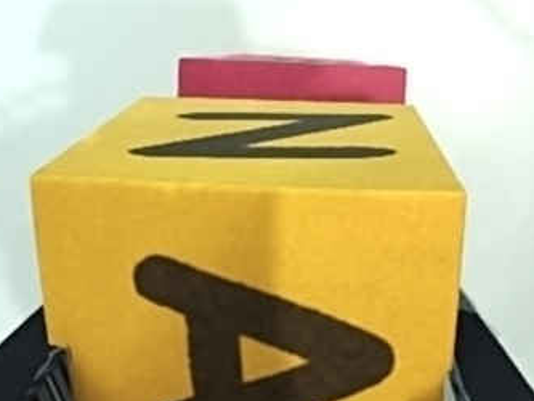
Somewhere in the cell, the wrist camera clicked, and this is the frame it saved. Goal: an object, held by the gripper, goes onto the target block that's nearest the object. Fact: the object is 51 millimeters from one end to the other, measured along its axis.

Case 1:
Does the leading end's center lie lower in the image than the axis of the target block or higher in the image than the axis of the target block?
lower

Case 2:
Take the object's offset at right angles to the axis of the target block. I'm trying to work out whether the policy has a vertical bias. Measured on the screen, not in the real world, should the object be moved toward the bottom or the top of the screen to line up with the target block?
Top

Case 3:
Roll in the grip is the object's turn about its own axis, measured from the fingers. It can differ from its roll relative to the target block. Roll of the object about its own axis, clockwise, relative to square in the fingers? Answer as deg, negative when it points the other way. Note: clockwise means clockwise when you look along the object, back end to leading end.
-0.4

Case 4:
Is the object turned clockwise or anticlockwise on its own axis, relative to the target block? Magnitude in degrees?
anticlockwise, 0.8°

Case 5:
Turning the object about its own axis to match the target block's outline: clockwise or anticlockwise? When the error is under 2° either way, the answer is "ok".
ok

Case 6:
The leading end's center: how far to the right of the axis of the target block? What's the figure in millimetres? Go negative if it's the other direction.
-1.4

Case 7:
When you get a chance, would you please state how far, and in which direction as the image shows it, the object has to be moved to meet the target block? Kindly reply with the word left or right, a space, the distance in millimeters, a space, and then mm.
right 1.4 mm

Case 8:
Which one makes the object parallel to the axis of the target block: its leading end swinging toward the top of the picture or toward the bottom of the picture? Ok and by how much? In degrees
down, 6.6°

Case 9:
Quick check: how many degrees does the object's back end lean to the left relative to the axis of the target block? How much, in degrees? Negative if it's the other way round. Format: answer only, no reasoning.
1.4

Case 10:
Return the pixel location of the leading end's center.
(275, 230)

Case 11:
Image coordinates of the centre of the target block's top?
(288, 177)

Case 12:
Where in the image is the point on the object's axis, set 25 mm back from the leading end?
(263, 288)

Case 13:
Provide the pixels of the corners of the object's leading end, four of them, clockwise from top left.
(142, 95), (415, 104), (401, 345), (155, 336)

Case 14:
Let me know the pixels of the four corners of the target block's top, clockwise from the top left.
(177, 56), (408, 66), (397, 289), (175, 280)

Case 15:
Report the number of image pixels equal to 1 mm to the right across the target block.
4.6

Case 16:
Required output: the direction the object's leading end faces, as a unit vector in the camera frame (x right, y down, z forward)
[-0.06, -0.14, 0.99]

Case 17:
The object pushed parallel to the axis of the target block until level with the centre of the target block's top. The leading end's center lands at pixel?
(282, 202)

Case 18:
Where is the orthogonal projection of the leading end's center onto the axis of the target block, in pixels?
(282, 201)

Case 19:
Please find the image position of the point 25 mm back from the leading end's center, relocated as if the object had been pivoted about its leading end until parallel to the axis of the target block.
(266, 271)
